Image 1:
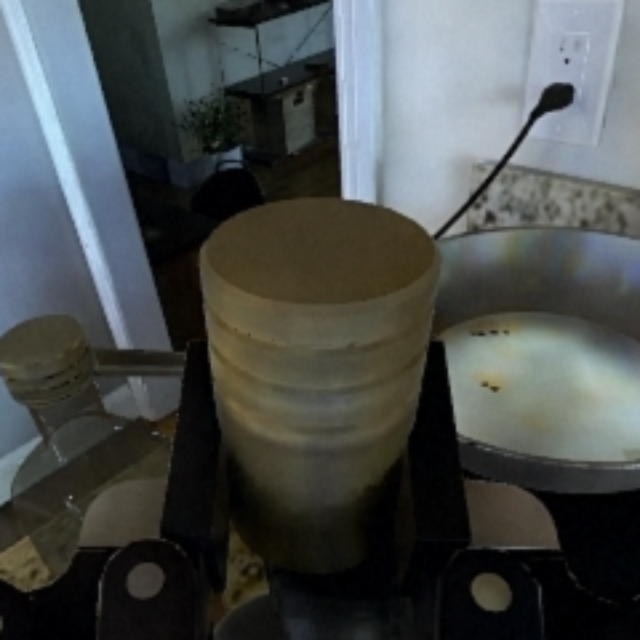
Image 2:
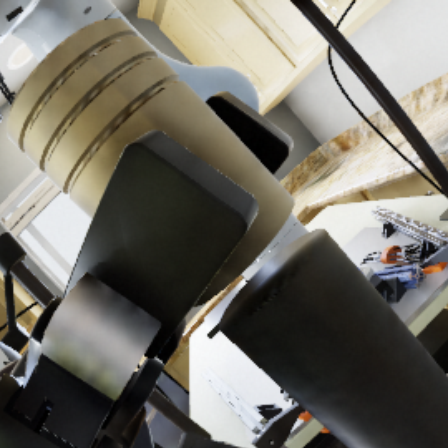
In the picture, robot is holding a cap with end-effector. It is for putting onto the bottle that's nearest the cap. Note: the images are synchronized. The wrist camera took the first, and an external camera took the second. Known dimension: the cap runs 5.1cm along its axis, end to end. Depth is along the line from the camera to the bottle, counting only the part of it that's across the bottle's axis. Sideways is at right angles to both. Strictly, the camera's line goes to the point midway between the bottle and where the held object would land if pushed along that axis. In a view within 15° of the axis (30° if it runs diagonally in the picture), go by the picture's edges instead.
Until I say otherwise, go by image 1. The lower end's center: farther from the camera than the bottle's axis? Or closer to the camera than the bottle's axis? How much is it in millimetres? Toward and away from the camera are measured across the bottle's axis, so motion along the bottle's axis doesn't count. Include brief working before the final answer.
Image 1: lower end at (312, 503), bottle at (330, 518)
Image 2: lower end at (240, 250), bottle at (270, 277)
Let g be the gap along the axis, d the offset away from image 1's camera, and s the offset to the right in image 1
s ≈ -3.0 mm
In image 1 it looks 2.9 mm out along the axis: 0.63 g + 0.78 d + 0.02 s = 2.9
In image 2 it looks 8.2 mm out along the axis: 0.98 g - 0.1 d - 0.19 s = 8.2
Solving: g = 7.6 mm, d = -2.3 mm
Final answer: 2.3 mm closer

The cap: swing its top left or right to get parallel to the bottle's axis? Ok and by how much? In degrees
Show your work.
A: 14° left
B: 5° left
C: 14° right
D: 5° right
Lower end at (312, 503)
50 mm back along its center line: (318, 251)
If it were straight, that would be at (283, 253)
The difference has a component of 35.1 px right
At about 7.74 px/mm, that's 35.1 / 7.74 = 4.5 mm
Its top leans asin(4.5 / 50) = 5° that way, so its lower end points left
Final answer: B
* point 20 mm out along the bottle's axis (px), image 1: (324, 443)
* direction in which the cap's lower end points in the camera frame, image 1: [0.03, 0.76, 0.65]
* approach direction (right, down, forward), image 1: [0.12, 0.76, 0.64]
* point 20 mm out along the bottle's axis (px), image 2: (200, 203)
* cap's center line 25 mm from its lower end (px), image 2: (151, 164)
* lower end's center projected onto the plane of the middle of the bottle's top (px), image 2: (265, 276)
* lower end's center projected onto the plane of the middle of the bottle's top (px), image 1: (315, 529)

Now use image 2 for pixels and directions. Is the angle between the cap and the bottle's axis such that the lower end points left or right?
right

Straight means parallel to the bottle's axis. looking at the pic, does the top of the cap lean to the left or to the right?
left
